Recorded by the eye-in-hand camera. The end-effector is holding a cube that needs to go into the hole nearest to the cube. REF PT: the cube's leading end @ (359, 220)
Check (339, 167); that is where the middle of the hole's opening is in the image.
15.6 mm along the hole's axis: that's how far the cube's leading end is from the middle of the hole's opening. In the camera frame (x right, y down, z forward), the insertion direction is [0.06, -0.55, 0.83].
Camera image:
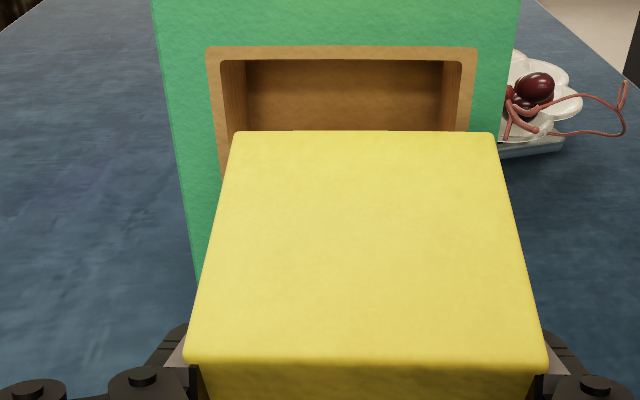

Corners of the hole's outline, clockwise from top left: (218, 58), (464, 60), (439, 257), (240, 252)
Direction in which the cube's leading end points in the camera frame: [0.05, -0.69, 0.72]
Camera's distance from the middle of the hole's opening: 19.3 cm
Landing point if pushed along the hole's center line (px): (359, 193)
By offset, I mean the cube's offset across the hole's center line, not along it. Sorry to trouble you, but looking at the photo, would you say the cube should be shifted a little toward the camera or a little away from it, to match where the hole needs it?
toward
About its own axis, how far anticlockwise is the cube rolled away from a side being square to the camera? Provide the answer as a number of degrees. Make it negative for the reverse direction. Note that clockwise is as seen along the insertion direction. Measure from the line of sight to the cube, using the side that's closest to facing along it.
-1
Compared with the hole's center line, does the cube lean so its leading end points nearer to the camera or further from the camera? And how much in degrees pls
Nearer, 10°
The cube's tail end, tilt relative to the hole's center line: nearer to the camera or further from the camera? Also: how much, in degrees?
Further, 10°
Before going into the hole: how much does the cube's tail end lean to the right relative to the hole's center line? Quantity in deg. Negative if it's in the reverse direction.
+1
